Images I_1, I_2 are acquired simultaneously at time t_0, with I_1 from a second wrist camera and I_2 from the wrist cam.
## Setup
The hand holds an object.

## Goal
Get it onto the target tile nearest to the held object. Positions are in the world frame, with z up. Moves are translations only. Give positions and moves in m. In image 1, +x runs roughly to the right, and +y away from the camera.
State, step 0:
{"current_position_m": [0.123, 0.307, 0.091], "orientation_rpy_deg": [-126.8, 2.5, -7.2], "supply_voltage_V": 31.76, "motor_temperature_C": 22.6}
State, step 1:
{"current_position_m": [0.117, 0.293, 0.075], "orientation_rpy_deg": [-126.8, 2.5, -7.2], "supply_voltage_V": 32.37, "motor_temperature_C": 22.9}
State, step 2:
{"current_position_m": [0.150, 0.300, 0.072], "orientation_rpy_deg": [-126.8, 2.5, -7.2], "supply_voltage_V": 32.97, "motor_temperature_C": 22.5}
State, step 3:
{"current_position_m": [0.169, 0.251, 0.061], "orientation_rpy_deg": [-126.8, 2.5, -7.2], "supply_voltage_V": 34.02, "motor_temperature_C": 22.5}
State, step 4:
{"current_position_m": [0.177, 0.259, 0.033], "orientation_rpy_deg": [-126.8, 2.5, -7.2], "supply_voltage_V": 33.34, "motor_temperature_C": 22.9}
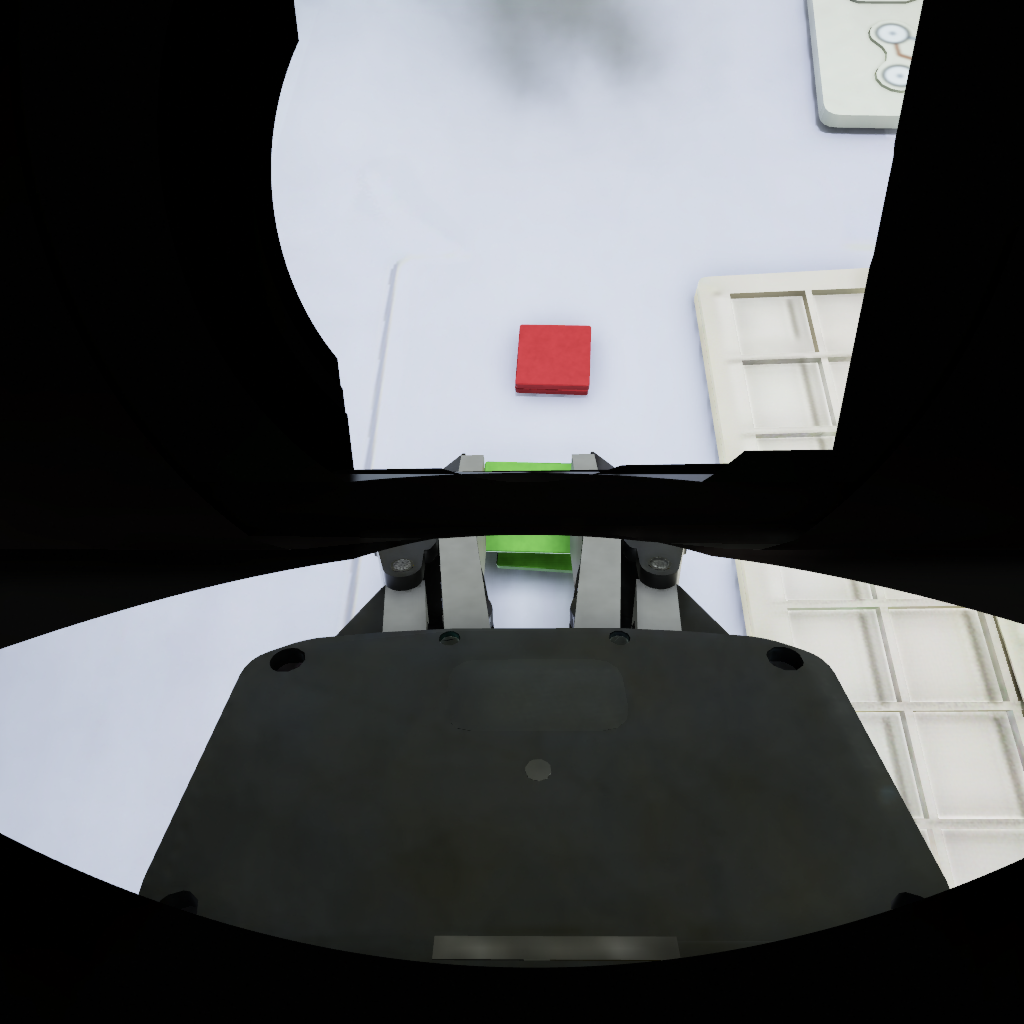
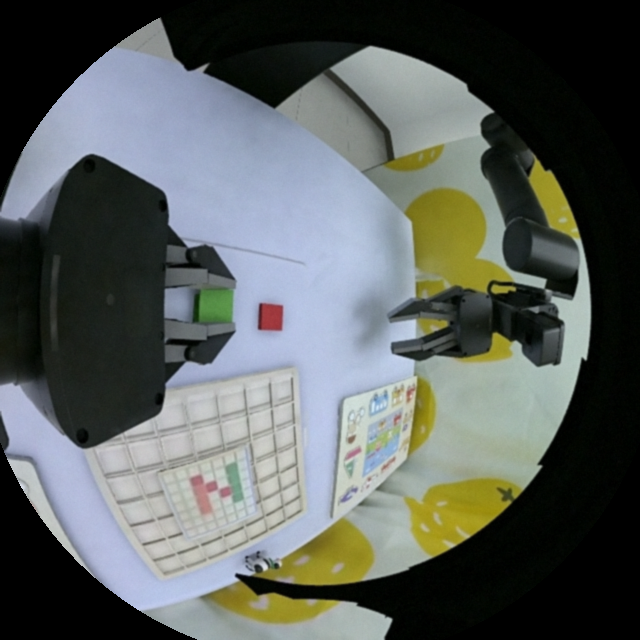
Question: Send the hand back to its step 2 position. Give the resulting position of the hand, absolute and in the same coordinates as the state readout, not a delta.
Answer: [0.150, 0.300, 0.072]
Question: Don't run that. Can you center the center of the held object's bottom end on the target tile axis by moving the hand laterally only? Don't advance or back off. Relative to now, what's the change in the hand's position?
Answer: [0.003, 0.001, 0.000]
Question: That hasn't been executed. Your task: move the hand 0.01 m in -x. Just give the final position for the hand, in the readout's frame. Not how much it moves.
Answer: [0.167, 0.259, 0.033]
